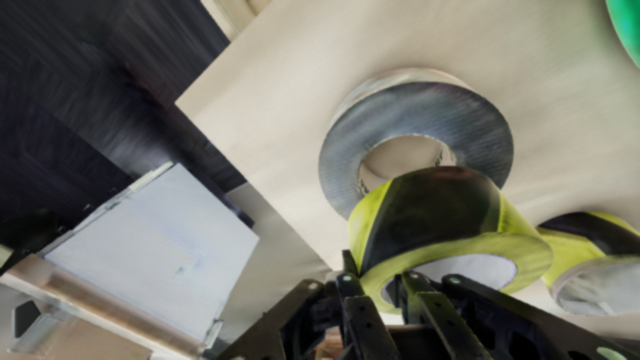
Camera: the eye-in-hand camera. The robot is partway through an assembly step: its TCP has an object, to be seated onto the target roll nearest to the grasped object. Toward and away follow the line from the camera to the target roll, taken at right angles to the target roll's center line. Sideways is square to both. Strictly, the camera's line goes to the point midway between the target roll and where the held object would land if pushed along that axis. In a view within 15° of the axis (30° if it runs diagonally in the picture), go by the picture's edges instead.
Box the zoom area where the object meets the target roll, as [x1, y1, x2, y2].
[260, 0, 590, 330]
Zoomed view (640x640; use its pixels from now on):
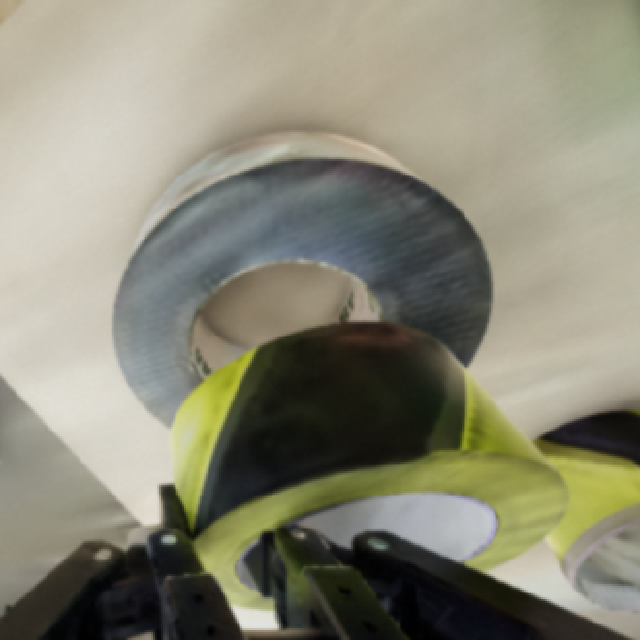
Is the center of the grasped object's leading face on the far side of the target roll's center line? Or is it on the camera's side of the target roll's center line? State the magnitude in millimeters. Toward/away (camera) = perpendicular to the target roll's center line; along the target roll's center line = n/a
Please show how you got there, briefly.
Leading end at (307, 428), target roll at (278, 346)
Gap along the axis ≈ 15.2 mm
Pushed straight on, it lands at (301, 402)
Its miss has a component of 59.4 px away from the camera
Scale that way ≈ 1.83 px/mm
Offset = 59.4 / 1.83 = 32.5 mm
=> Far side, 32.5 mm
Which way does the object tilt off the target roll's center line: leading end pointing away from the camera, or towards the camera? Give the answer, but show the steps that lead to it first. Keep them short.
If it were straight, the object would be seen about 47° from end-on
It's seen about 57° from end-on
Its rear end leans 57 - 47 = 10° away from the camera, so its leading end points towards the camera
=> Towards
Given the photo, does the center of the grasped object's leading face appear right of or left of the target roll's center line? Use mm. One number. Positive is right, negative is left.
4.1
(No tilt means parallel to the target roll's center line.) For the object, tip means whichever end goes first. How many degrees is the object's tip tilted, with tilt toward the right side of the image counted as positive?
-9°
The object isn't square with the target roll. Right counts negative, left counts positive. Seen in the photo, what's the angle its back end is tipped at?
-9°
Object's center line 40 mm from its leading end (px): (348, 524)
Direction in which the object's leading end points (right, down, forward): [-0.02, -0.68, 0.74]
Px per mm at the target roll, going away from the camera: 2.0
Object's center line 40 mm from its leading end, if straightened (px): (327, 516)
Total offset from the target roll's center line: 32.7 mm
